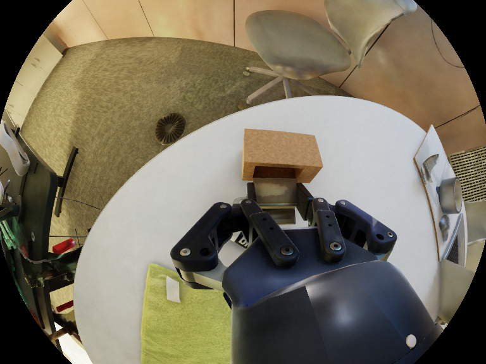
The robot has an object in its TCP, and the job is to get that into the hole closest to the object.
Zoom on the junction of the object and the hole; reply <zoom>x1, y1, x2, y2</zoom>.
<zoom>220, 130, 330, 240</zoom>
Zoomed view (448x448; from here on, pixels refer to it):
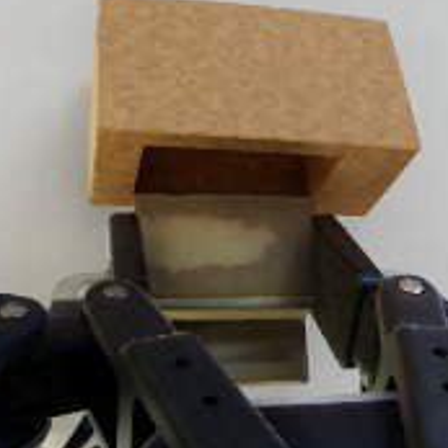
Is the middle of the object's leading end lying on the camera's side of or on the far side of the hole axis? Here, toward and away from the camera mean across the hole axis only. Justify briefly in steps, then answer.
Leading end at (219, 208), hole at (234, 176)
Gap along the axis ≈ 3.5 mm
Pushed straight in, it lands at (218, 196)
Its miss has a component of 18.9 px away from the camera
Scale that way ≈ 2.01 px/mm
Offset = 18.9 / 2.01 = 9.4 mm
Answer: Far side
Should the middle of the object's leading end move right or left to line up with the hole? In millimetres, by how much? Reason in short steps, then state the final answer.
Leading end at (219, 208), hole at (234, 176)
Gap along the axis ≈ 3.5 mm
Pushed straight in, it lands at (218, 196)
Its miss has a component of 17.8 px left
Scale that way ≈ 4.15 px/mm
Offset = 17.8 / 4.15 = 4.3 mm
Answer: 4.3 mm right
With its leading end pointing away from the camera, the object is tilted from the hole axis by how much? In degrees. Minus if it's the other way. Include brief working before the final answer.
Leading end at (219, 208)
30 mm back along its center line: (227, 328)
If it were straight, that would be at (226, 326)
The difference has a component of 3.3 px away from the camera
At about 1.31 px/mm, that's 3.3 / 1.31 = 2.5 mm
Its tail end leans asin(2.5 / 30) = 5° that way, so its leading end points towards the camera
Answer: -5
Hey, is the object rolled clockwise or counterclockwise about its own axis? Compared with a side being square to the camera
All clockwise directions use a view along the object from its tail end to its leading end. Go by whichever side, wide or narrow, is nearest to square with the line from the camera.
Clockwise
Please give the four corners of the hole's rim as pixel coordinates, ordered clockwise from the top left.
(143, 145), (341, 157), (310, 202), (132, 194)
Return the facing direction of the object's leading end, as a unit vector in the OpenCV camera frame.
[0.00, -0.92, 0.38]
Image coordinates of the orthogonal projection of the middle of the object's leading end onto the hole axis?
(235, 189)
